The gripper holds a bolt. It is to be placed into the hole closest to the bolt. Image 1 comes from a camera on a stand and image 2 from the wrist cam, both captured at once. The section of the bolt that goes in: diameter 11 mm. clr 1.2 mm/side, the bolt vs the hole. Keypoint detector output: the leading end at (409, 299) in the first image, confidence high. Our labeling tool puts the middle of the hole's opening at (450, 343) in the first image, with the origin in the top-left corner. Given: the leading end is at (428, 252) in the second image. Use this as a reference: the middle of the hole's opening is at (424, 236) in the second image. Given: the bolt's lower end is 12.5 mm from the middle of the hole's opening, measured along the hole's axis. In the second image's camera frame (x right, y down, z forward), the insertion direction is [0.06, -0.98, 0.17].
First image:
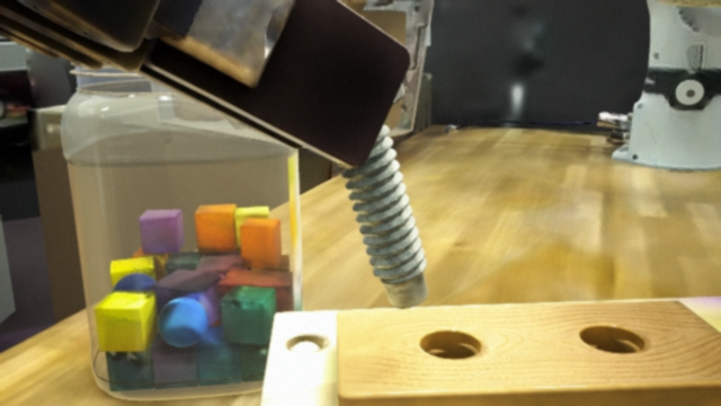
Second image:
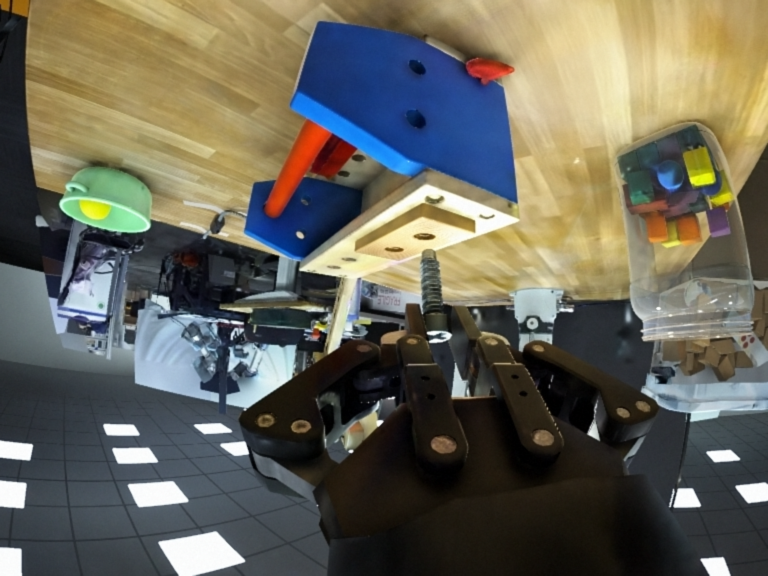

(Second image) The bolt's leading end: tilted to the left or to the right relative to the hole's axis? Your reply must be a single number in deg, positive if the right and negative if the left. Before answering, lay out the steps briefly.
Leading end at (428, 252)
50 mm back along its center line: (434, 335)
If it were straight, that would be at (424, 339)
The difference has a component of 8.9 px to the right
At about 1.88 px/mm, that's 8.9 / 1.88 = 4.7 mm
Its back end leans asin(4.7 / 50) = 5° that way, so its leading end points to the left
Answer: -5

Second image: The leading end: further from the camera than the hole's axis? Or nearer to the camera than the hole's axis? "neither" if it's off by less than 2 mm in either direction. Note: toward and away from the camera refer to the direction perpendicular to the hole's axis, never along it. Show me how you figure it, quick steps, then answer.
The second image: leading end at (428, 252), hole at (424, 236)
The first image: leading end at (409, 299), hole at (450, 343)
Let g be the gap along the axis, d the offset away from the second image's camera, and s the offset to the right in the second image
s ≈ 2.5 mm
In the second image it looks 8.6 mm out along the axis: 0.95 g + 0.32 d = 8.6
In the first image it looks -8.7 mm across the axis (right is positive): 0.69 d - 0.72 s = -8.7
Solving: g = 12.4 mm, d = -10.0 mm
Answer: nearer

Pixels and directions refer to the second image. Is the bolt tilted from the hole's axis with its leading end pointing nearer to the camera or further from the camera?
further
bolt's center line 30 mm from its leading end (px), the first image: (370, 168)
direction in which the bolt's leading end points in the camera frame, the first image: [0.28, 0.90, 0.33]
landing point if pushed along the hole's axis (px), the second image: (429, 231)
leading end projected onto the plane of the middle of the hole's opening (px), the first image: (409, 353)
